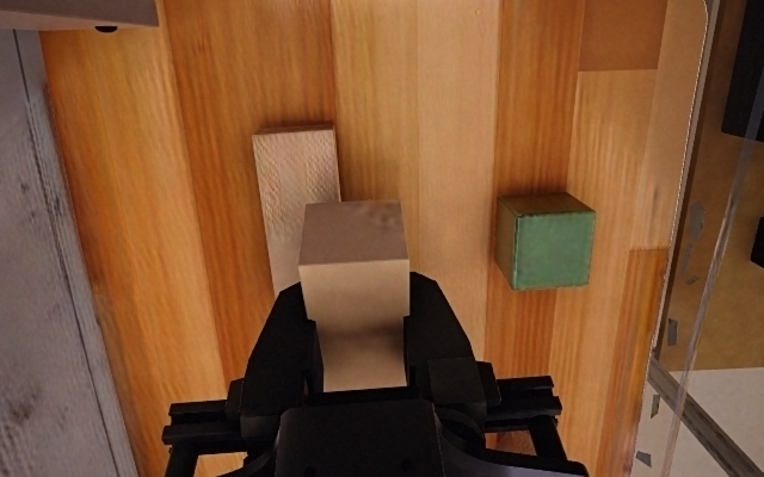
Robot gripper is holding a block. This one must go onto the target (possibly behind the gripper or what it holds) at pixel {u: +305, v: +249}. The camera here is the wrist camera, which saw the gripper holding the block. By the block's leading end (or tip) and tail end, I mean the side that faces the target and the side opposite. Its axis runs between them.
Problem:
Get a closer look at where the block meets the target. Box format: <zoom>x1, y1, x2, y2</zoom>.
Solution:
<zoom>120, 60, 490, 430</zoom>
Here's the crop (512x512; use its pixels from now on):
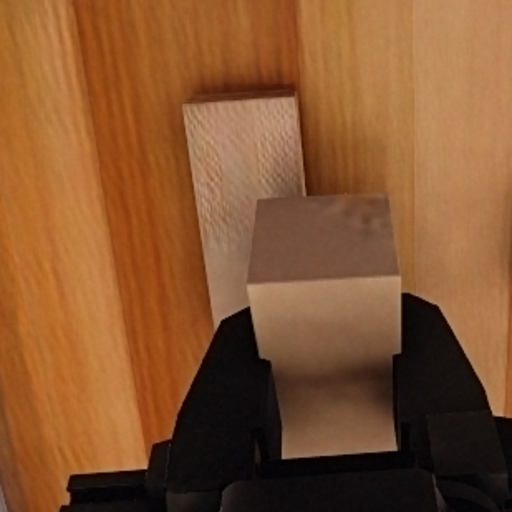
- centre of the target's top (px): [257, 262]
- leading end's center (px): [331, 296]
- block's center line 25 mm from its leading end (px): [332, 372]
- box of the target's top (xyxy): [180, 95, 322, 404]
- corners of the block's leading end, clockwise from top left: [256, 197], [388, 189], [391, 375], [285, 381]
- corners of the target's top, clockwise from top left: [180, 102], [296, 95], [322, 397], [223, 404]
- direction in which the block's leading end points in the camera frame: [-0.05, -0.62, 0.78]
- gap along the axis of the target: 24.6 mm
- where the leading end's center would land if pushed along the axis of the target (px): [331, 259]
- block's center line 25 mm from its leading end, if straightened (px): [330, 344]
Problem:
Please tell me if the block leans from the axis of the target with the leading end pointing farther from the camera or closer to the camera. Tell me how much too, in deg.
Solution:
closer, 17 degrees
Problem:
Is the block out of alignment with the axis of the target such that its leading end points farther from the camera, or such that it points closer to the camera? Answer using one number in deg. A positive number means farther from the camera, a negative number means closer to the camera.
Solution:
-17
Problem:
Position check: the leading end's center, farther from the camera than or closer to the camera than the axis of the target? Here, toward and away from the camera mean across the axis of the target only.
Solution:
closer
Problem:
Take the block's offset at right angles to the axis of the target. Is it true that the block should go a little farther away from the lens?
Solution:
Yes
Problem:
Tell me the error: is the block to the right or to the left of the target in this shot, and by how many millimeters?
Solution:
To the right, 20.5 millimeters
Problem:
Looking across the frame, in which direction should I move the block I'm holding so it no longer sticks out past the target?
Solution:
To the left.
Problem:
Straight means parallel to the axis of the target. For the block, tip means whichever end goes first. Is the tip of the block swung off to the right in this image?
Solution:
No.
